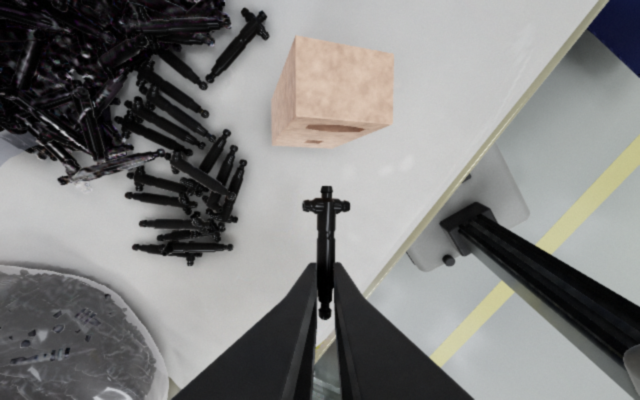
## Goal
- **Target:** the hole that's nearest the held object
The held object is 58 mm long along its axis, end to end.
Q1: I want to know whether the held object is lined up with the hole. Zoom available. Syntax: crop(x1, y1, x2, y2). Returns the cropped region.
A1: crop(170, 70, 460, 360)
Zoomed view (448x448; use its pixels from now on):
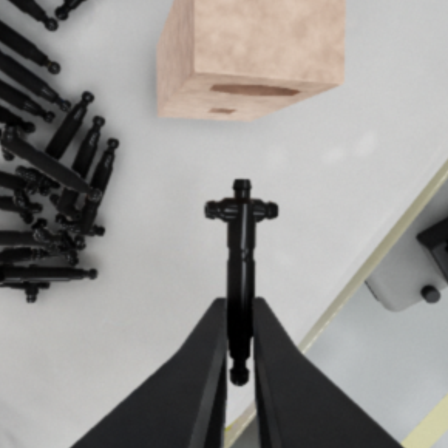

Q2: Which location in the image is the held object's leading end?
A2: (242, 179)

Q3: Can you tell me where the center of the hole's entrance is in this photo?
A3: (255, 90)

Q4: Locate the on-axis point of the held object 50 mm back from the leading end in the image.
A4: (239, 354)

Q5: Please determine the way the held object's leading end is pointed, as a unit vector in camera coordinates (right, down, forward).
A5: [0.01, -1.00, 0.01]

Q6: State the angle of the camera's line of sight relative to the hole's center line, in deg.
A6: 77°

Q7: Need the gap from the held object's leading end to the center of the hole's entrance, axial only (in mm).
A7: 25 mm

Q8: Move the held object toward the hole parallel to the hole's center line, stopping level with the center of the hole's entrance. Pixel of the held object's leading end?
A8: (242, 90)

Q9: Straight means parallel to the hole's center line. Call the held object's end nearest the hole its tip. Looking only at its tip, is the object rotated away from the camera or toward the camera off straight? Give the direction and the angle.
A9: Away from the camera, 4°

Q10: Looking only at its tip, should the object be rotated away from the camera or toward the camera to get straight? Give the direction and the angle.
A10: Toward the camera, 4°
